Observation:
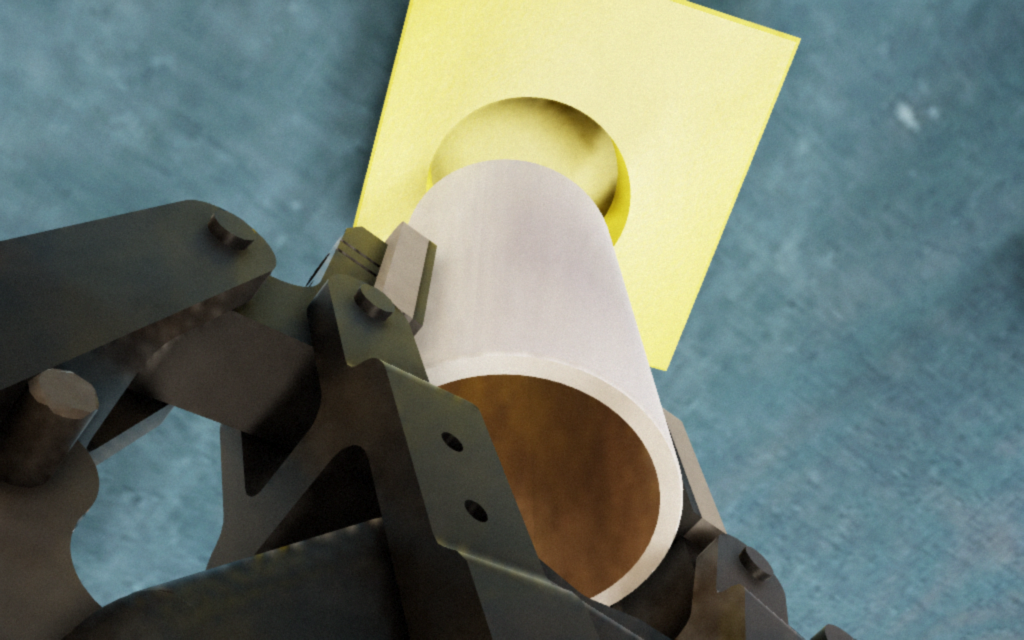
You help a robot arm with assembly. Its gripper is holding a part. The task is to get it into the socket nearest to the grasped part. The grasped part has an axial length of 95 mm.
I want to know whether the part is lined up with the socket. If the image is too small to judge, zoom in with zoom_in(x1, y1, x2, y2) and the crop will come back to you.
zoom_in(160, 0, 710, 550)
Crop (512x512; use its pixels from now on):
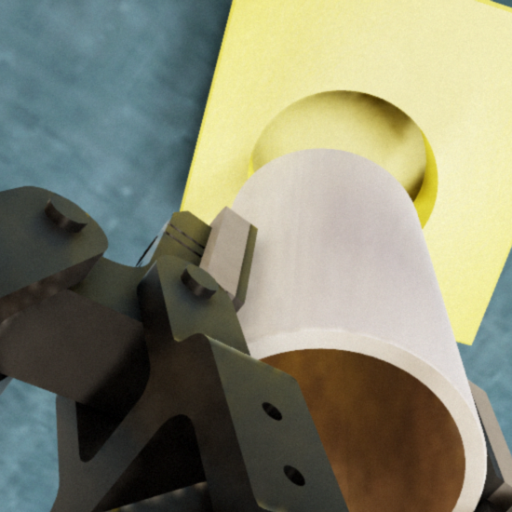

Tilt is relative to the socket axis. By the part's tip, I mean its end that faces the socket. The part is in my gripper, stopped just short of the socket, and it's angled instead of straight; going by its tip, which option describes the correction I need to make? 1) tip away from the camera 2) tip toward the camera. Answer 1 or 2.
1

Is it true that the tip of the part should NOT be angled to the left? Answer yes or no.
no

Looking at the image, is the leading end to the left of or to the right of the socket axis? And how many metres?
Left, 0.0068 m

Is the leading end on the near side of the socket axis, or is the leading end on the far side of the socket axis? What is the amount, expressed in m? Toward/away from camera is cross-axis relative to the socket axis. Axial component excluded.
Far side, 0.0053 m
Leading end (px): [324, 239]
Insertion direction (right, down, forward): [-0.03, -0.38, 0.92]
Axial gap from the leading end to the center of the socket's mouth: 0.0299 m
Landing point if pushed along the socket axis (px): [321, 204]
